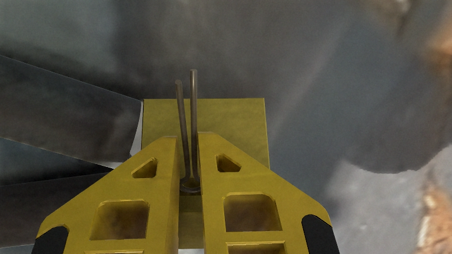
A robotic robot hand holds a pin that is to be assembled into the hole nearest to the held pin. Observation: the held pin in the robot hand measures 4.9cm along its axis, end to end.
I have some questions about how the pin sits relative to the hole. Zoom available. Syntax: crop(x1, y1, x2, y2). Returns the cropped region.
crop(120, 110, 250, 240)
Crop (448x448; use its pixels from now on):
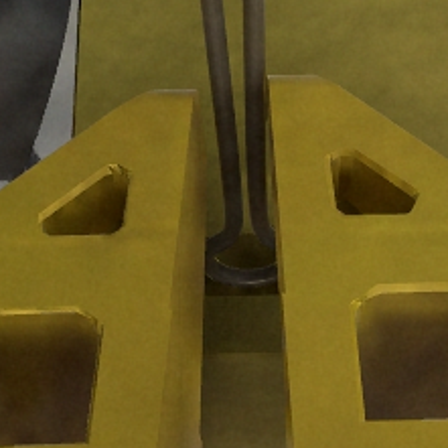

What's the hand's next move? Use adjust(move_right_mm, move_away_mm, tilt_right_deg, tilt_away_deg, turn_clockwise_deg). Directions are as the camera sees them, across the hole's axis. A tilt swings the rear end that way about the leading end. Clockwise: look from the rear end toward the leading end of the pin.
adjust(1.5, 2.8, 0, -8, 0)
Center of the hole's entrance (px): (268, 263)
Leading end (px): (250, 282)
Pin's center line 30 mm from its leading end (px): (235, 62)
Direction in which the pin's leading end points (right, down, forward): [-0.02, 0.60, 0.80]
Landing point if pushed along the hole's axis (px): (251, 295)
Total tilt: 8 deg
